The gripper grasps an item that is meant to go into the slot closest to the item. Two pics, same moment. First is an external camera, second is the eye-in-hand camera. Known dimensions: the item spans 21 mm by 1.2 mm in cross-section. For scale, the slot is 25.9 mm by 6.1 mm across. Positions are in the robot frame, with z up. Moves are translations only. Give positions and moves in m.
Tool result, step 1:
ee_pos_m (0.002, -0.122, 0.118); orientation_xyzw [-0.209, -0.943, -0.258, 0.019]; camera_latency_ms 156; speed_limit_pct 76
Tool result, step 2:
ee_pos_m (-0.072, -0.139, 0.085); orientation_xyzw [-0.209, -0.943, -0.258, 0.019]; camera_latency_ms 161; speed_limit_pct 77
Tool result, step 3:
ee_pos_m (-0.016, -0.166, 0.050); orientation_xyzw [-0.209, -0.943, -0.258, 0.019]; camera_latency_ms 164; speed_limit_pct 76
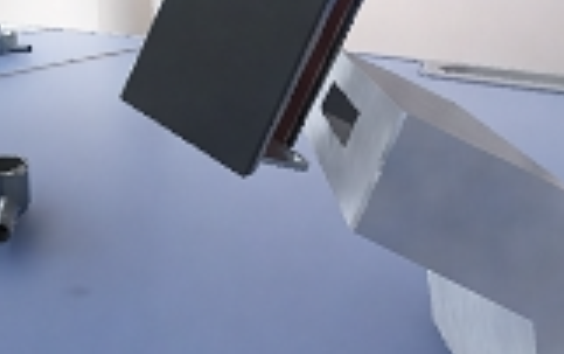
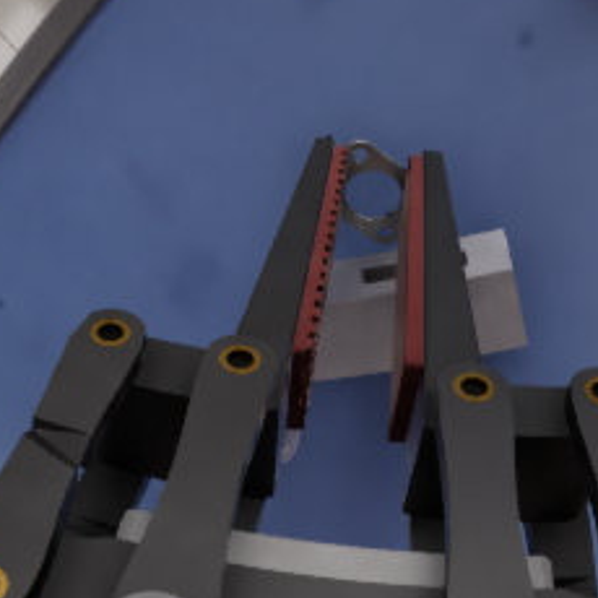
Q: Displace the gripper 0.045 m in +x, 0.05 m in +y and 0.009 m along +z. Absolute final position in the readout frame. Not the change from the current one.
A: (0.029, -0.116, 0.059)

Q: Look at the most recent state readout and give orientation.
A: [-0.209, -0.943, -0.258, 0.019]

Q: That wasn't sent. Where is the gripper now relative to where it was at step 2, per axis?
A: (0.056, -0.027, -0.035)
